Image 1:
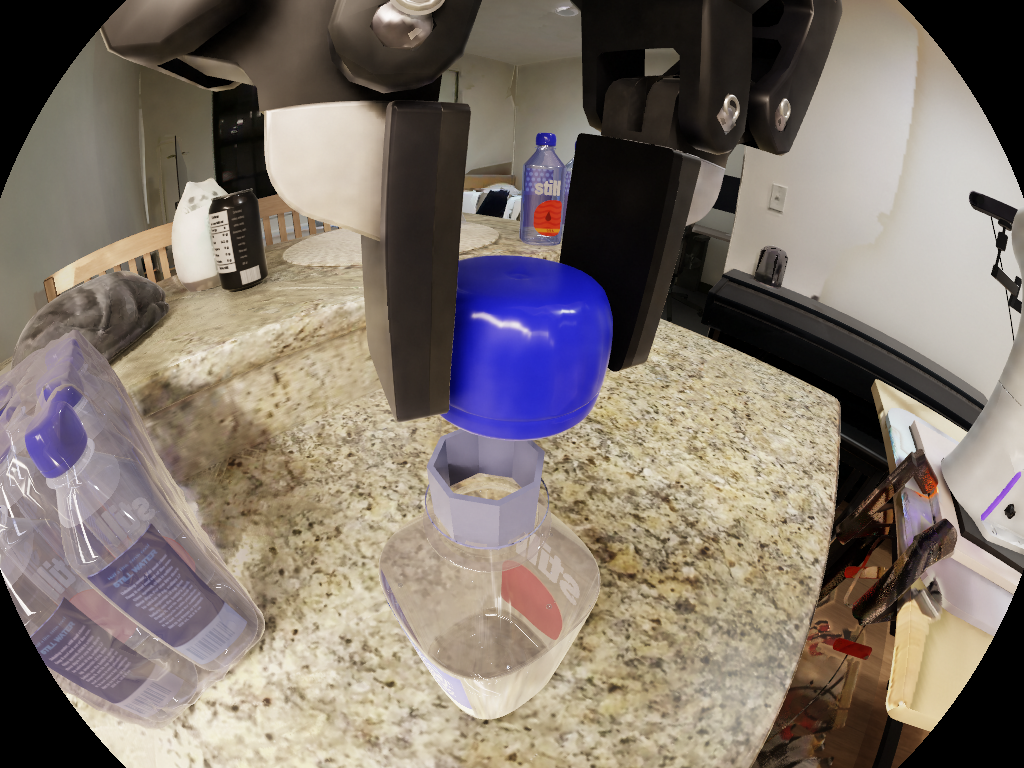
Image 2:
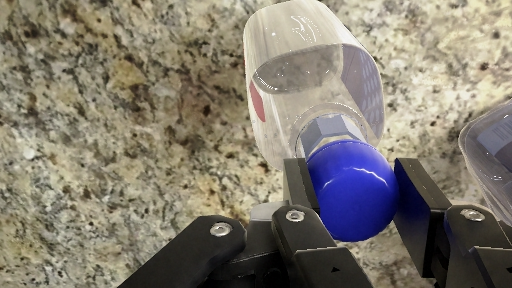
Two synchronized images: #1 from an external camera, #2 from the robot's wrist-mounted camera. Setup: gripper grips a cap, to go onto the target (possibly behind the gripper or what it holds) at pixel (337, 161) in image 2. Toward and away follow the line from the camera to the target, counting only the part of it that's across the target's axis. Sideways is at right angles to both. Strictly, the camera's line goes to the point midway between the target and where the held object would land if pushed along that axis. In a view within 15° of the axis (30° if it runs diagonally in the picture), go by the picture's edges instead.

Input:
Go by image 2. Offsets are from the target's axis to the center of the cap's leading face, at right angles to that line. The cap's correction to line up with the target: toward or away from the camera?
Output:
Away

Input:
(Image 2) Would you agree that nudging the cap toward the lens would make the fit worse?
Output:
Yes

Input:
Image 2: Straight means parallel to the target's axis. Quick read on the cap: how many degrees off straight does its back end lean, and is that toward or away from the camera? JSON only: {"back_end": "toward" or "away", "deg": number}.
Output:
{"back_end": "toward", "deg": 2}
